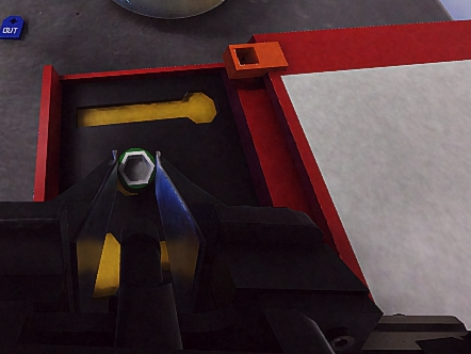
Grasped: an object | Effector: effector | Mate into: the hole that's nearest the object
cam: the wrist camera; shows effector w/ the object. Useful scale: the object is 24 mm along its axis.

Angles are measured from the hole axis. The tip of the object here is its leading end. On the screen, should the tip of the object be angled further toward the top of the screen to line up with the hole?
Yes
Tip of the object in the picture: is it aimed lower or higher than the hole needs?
lower
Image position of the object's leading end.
(135, 175)
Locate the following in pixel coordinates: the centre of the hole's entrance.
(131, 175)
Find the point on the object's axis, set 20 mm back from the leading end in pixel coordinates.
(136, 168)
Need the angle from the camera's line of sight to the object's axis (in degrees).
9.6 degrees
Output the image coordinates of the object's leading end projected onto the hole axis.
(130, 174)
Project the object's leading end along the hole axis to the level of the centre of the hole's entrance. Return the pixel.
(135, 175)
